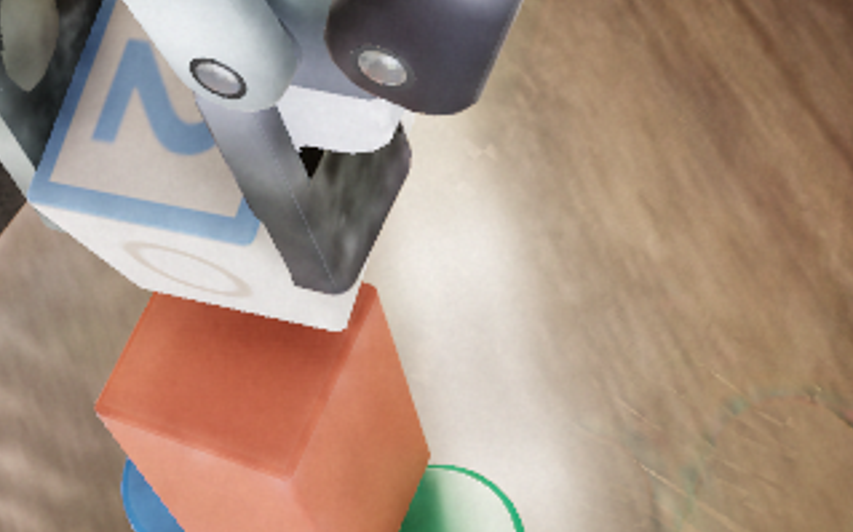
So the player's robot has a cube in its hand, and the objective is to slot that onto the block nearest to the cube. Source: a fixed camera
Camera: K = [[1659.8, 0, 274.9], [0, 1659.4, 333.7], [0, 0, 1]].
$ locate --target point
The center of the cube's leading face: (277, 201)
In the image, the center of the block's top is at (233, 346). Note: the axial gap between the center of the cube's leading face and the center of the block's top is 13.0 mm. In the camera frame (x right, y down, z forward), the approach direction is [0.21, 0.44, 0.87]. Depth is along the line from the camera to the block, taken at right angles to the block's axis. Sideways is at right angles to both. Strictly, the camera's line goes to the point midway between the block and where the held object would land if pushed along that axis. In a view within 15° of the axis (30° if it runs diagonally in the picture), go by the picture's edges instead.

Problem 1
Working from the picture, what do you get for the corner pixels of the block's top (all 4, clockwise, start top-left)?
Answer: (184, 223), (379, 282), (287, 481), (88, 409)
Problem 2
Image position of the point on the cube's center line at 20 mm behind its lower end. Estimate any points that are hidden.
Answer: (213, 136)
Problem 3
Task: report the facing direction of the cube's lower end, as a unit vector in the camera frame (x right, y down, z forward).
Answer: [0.38, 0.31, 0.87]
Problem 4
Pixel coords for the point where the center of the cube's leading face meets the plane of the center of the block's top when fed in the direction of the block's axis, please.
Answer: (296, 250)
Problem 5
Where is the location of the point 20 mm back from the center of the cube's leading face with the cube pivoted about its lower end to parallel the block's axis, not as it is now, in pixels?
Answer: (242, 114)
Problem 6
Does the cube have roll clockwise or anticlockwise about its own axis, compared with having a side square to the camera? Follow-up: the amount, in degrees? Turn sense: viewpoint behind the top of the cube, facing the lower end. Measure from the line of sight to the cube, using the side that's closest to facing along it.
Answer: 30 degrees anticlockwise
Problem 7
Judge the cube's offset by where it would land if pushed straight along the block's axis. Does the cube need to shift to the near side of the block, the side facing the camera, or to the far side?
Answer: near
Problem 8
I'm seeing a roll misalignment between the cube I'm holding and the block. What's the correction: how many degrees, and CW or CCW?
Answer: 3° CW
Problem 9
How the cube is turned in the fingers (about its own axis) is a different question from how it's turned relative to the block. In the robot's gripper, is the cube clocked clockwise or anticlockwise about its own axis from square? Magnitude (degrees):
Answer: 1 degree anticlockwise
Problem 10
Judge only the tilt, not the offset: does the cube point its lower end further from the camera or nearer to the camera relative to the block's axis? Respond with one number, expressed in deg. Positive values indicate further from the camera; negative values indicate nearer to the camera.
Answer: 2
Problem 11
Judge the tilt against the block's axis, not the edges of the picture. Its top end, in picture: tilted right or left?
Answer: left
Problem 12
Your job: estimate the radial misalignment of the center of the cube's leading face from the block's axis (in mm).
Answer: 16.0
